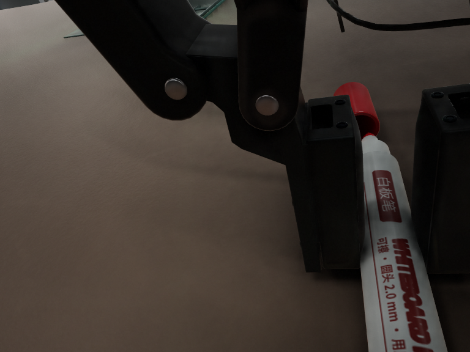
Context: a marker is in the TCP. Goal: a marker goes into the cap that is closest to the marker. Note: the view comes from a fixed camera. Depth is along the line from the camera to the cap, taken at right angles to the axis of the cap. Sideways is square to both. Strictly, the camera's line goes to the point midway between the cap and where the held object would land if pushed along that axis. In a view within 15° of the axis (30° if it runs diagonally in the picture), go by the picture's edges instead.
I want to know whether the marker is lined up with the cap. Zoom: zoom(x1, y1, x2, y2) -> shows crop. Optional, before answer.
zoom(310, 100, 410, 200)
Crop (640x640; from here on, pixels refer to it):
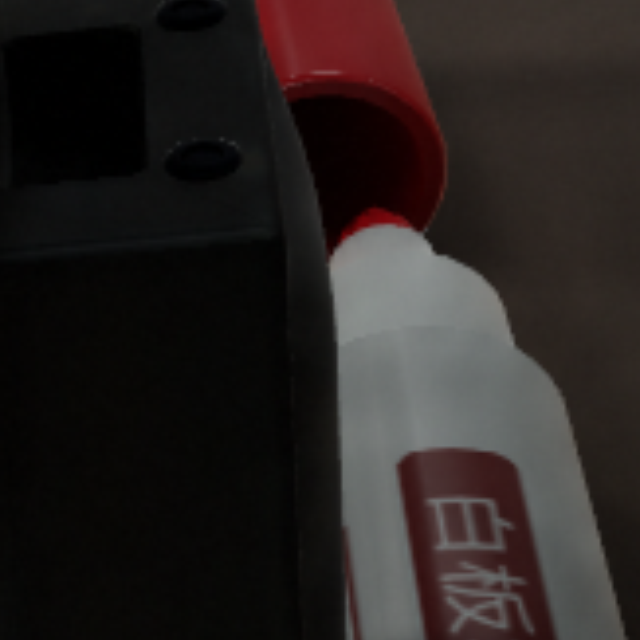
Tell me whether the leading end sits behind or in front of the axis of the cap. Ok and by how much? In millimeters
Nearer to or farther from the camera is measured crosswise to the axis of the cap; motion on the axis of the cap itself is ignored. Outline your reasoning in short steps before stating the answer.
Leading end at [372, 217], cap at [314, 188]
Gap along the axis ≈ 1.7 mm
Pushed straight in, it lands at [368, 204]
Its miss has a component of 30.5 px away from the viewer
Scale that way ≈ 12.8 px/mm
Offset = 30.5 / 12.8 = 2.4 mm
Answer: 2.4 mm behind
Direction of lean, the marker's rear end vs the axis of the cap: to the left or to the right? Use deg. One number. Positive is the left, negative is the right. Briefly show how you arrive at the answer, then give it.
Leading end at [372, 217]
30 mm back along its center line: [423, 504]
If it were straight, that would be at [459, 507]
The difference has a component of 34.2 px to the left
At about 19.2 px/mm, that's 34.2 / 19.2 = 1.8 mm
Its rear end leans asin(1.8 / 30) = 3° that way, so its leading end points to the right
Answer: 3
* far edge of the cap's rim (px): [338, 271]
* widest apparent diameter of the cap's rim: 224 px
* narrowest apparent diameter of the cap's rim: 177 px
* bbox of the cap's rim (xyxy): [205, 96, 424, 275]
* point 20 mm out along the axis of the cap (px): [362, 366]
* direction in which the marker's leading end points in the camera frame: [0.18, -0.61, 0.77]
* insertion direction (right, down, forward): [0.11, -0.62, 0.78]
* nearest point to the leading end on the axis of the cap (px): [317, 201]
